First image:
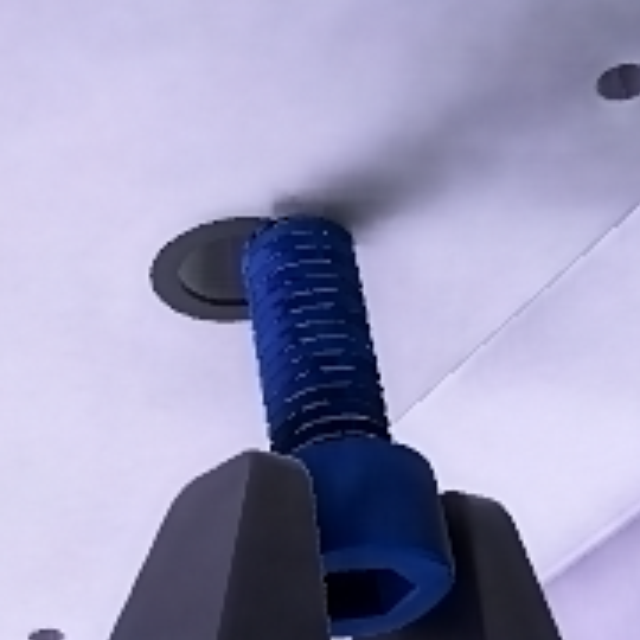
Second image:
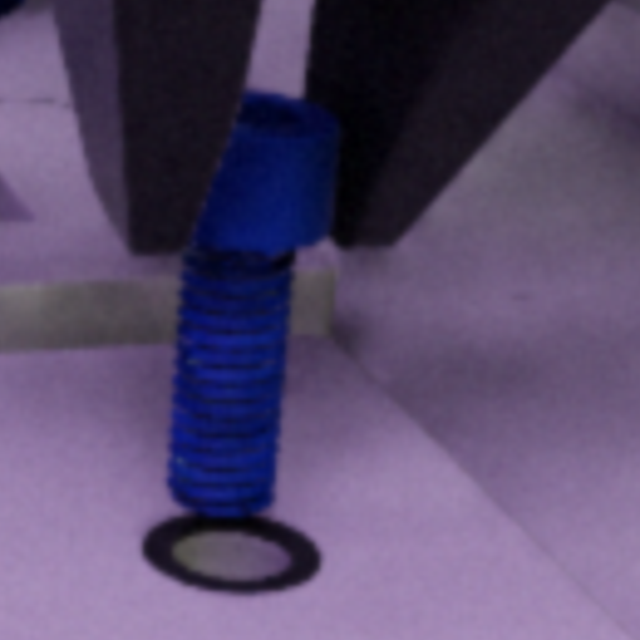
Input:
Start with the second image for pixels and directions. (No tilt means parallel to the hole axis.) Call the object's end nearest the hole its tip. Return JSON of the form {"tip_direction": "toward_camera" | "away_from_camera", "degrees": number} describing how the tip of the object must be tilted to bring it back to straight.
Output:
{"tip_direction": "away_from_camera", "degrees": 2}

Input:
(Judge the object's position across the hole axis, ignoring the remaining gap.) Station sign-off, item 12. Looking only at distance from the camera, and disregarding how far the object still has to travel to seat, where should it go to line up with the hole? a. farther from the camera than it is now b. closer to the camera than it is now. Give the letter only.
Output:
b

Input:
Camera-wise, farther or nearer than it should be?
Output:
Farther

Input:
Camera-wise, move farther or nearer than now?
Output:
Nearer

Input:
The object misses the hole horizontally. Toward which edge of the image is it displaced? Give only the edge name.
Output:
left

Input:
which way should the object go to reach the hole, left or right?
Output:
right
